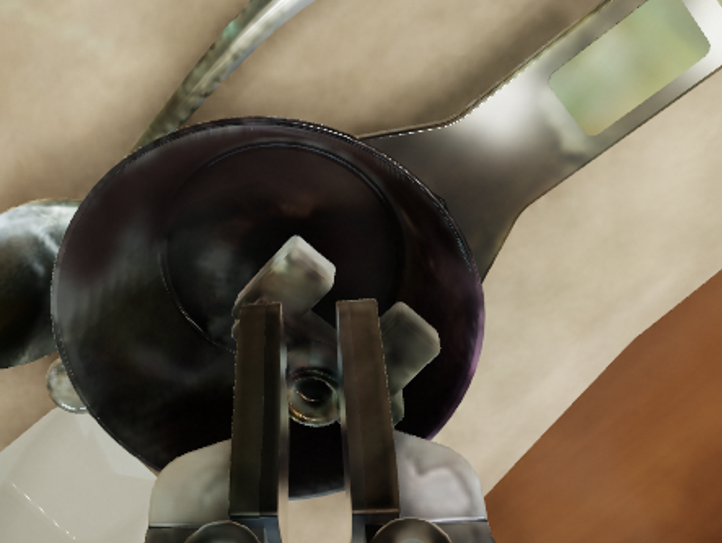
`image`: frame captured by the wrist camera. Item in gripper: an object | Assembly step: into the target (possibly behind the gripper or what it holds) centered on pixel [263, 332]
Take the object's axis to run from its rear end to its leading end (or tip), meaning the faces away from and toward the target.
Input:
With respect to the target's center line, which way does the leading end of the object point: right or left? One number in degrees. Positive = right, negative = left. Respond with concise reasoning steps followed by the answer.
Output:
Leading end at (340, 321)
20 mm back along its center line: (336, 376)
If it were straight, that would be at (337, 376)
The difference has a component of 1.2 px left
At about 5.63 px/mm, that's 1.2 / 5.63 = 0.2 mm
Its rear end leans asin(0.2 / 20) = 1° that way, so its leading end points right
Answer: 1

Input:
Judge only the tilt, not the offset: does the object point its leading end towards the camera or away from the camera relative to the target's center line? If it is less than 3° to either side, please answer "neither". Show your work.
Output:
If it were straight, the object would be seen about 29° from end-on
It's seen about 29° from end-on
Its rear end leans 29 - 29 = 0°
Answer: neither

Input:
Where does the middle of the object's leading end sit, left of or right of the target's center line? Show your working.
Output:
Leading end at (340, 321), target at (263, 332)
Gap along the axis ≈ 0.6 mm
Pushed straight in, it lands at (340, 320)
Its miss has a component of 74.1 px right
Scale that way ≈ 4.85 px/mm
Offset = 74.1 / 4.85 = 15.3 mm
Answer: right

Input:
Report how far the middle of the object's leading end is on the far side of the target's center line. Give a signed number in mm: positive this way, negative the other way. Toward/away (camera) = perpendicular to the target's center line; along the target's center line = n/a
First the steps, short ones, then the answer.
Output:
Leading end at (340, 321), target at (263, 332)
Gap along the axis ≈ 0.6 mm
Pushed straight in, it lands at (340, 320)
Its miss has a component of 24.4 px towards the camera
Scale that way ≈ 4.24 px/mm
Offset = 24.4 / 4.24 = 5.8 mm
Answer: -5.8
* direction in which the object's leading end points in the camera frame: [0.11, -0.40, 0.91]
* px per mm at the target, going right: 4.8
